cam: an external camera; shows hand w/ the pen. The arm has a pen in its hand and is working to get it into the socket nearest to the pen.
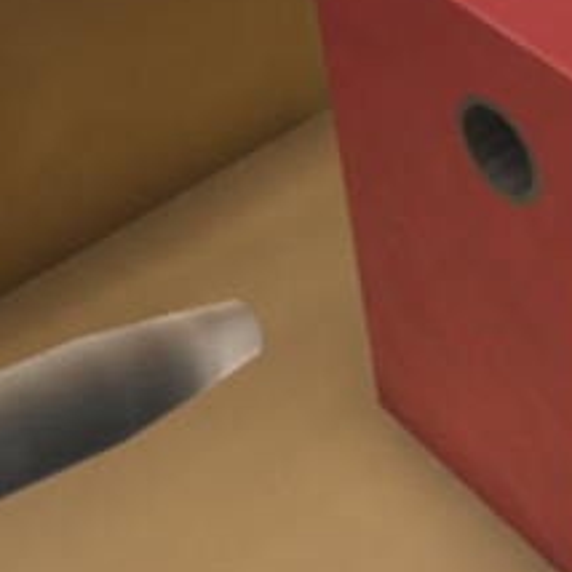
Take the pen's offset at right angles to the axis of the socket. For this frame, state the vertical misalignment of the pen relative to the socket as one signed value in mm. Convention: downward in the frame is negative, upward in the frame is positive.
-1.2 mm

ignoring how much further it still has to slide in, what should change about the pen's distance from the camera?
make it closer

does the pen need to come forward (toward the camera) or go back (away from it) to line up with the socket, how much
forward, 1.9 mm

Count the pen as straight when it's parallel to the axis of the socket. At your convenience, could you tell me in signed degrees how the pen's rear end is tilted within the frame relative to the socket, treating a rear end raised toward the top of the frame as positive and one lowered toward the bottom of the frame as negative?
+8°

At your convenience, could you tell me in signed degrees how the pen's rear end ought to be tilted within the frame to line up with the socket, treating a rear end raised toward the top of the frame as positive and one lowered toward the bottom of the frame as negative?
-8°

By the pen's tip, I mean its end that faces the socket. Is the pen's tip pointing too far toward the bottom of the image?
Yes

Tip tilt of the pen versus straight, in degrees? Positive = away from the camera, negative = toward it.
+10°

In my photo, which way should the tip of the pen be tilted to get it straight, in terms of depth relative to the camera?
Toward the camera

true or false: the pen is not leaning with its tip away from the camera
false
